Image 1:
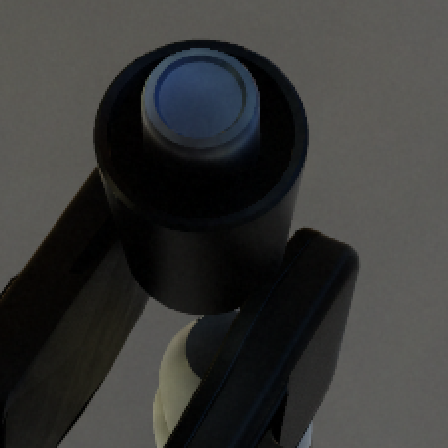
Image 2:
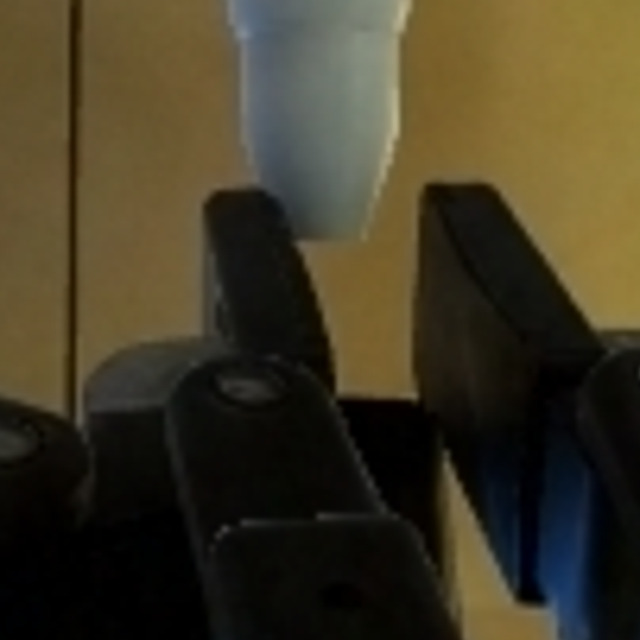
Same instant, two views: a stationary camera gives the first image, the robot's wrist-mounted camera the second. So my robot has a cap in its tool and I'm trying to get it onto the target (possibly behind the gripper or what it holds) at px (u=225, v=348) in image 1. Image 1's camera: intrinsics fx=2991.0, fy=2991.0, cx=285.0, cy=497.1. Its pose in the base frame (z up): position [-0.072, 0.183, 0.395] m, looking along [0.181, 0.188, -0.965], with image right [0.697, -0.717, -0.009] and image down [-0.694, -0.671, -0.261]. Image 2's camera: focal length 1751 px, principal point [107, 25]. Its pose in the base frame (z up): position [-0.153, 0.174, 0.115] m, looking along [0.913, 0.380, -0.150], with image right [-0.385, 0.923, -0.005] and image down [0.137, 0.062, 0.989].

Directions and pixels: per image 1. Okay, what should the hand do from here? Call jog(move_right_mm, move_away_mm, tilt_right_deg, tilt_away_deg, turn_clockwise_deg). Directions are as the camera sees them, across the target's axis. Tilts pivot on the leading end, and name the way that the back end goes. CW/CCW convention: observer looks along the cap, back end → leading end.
jog(1.0, -5.6, -2, -4, 0)
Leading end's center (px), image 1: [204, 244]
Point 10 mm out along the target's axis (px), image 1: [222, 316]
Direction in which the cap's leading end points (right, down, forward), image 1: [-0.01, 0.34, 0.94]
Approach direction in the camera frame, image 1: [0.01, 0.26, 0.97]
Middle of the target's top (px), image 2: [321, 241]
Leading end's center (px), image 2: [355, 407]
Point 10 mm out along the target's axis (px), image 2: [323, 352]
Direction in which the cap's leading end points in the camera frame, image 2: [-0.01, -1.00, 0.07]
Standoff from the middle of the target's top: 15.1 mm
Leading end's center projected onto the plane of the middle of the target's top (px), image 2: [353, 242]
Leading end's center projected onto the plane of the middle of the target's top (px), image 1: [210, 296]
